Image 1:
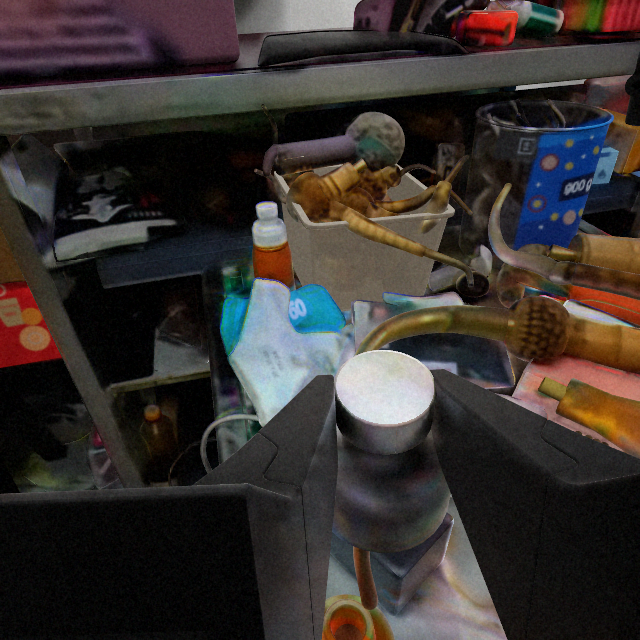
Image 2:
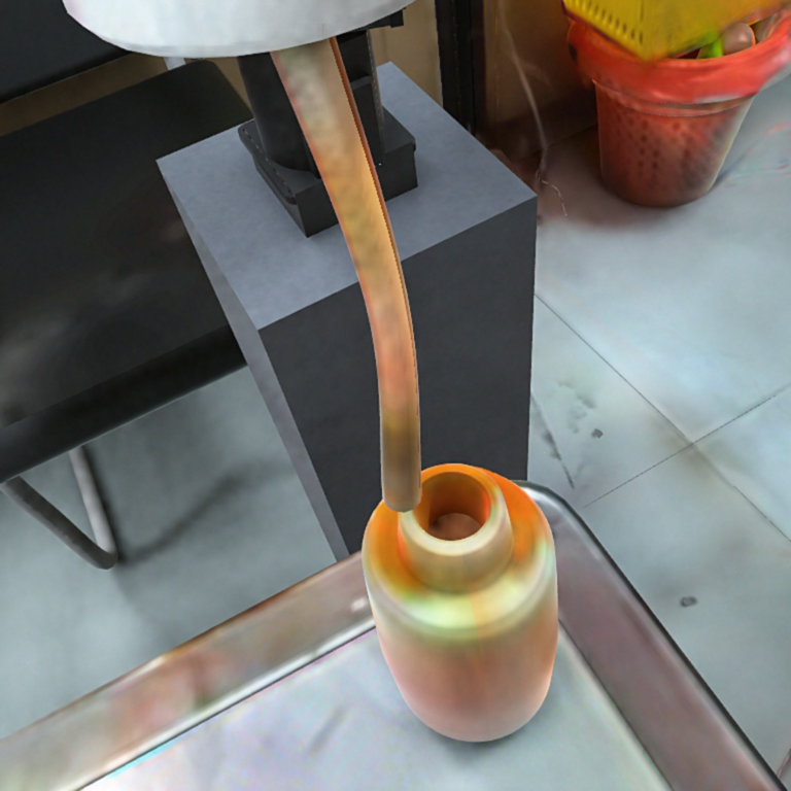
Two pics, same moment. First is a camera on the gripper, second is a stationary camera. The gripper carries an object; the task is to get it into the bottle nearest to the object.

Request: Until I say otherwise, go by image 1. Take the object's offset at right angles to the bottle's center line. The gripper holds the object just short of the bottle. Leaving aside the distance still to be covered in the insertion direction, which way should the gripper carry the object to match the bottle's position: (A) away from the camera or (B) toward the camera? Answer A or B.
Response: B
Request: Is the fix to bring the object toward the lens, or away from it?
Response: Toward the lens, 3.7 mm.
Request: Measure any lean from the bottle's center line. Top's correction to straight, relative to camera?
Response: 4.5° away from the camera.
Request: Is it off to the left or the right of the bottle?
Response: right
